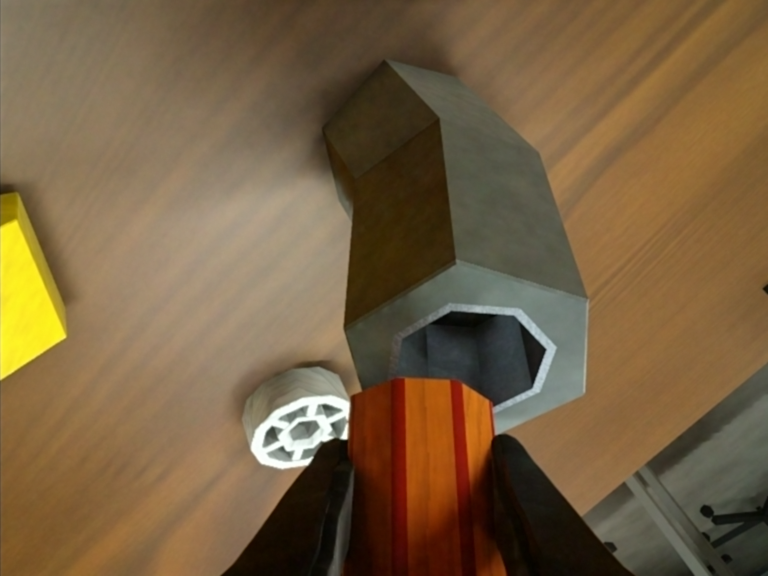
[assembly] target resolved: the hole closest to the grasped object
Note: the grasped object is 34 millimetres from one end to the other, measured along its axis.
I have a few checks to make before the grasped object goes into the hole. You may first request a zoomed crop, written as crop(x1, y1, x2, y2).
crop(120, 106, 590, 576)
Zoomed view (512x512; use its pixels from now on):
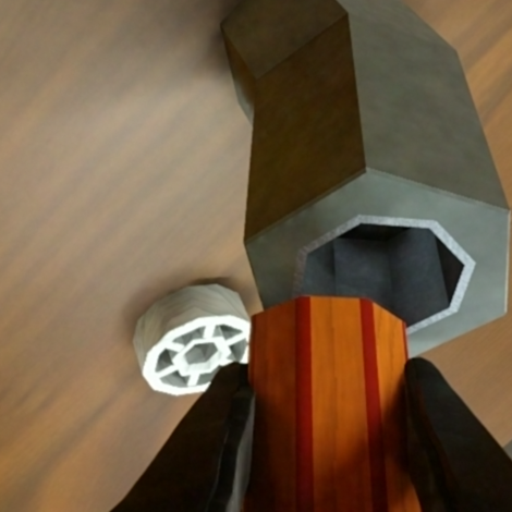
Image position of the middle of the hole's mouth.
[380, 281]
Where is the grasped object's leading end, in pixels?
[324, 331]
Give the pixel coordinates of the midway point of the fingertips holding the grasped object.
[326, 402]
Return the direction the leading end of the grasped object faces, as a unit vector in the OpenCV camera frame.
[0.00, -0.80, 0.59]
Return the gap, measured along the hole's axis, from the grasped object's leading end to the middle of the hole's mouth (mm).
7.4 mm
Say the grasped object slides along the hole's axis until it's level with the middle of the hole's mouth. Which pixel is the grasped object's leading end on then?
[323, 292]
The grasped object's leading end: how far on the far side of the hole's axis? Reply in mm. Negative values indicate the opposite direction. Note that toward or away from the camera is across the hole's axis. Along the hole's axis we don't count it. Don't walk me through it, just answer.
+1.5
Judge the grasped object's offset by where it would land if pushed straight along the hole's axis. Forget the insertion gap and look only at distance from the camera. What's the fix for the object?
Move it toward the camera.
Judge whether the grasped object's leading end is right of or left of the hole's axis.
Left
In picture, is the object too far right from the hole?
No
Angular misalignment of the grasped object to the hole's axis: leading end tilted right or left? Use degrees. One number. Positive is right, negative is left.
+1
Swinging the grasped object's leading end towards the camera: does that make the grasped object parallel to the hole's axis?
No
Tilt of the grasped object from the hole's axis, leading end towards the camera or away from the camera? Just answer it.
Towards
